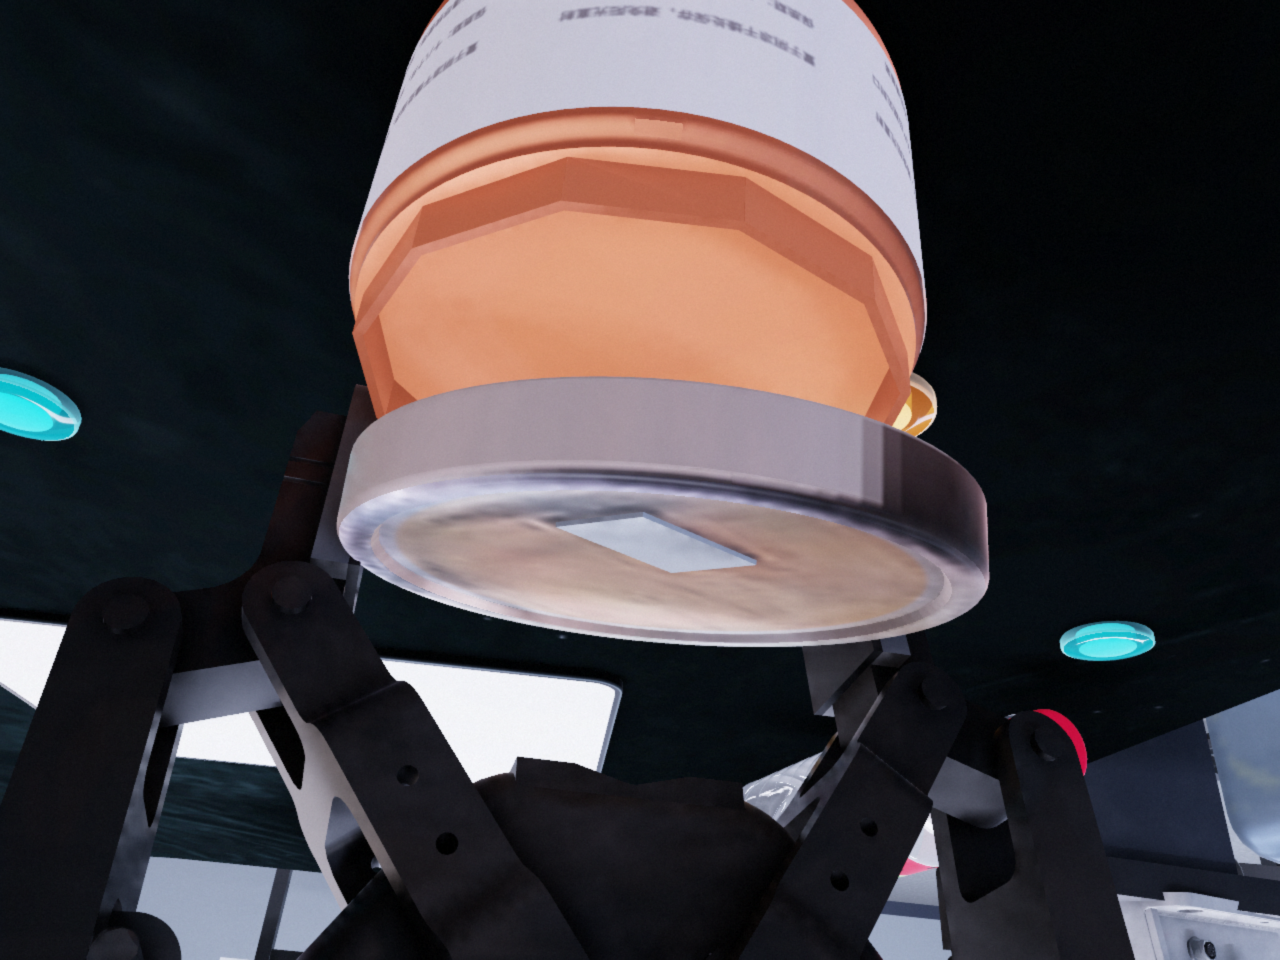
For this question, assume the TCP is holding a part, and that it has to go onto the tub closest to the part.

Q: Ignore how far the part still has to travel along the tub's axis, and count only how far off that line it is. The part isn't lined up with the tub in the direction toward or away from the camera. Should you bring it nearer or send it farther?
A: Nearer
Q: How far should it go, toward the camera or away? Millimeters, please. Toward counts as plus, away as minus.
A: +4.2 mm
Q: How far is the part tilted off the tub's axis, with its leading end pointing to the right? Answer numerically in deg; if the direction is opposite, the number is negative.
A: 0.6
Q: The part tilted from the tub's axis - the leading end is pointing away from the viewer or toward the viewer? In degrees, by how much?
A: 10.3° toward
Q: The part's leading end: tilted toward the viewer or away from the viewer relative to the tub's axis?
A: Toward
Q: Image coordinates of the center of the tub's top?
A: [629, 405]
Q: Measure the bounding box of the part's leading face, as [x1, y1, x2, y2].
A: [351, 374, 984, 588]
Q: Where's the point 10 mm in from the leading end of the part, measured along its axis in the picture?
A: [657, 581]
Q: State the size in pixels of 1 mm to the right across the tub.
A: 6.9
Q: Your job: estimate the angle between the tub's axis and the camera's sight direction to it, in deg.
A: 55.4
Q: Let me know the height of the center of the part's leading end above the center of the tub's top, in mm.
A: 14.8
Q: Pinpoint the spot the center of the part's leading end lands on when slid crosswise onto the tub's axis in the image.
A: [620, 494]
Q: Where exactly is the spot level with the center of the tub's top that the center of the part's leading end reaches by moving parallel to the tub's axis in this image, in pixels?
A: [669, 425]
